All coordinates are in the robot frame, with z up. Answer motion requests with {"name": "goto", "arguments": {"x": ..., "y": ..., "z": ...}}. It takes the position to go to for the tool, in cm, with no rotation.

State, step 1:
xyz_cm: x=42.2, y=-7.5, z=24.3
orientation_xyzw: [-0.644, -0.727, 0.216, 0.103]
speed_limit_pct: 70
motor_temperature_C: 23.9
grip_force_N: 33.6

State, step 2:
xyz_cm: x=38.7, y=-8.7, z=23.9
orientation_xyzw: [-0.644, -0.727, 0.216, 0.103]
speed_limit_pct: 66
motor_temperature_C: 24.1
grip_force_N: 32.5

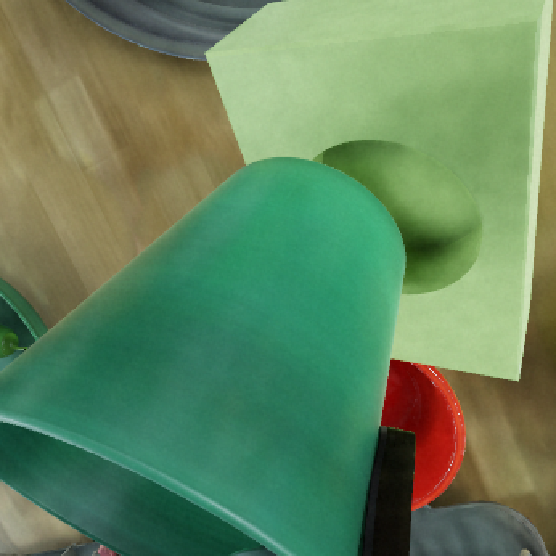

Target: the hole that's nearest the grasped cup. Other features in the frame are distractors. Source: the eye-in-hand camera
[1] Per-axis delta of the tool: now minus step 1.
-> x=-3.5, y=-1.2, z=-0.4
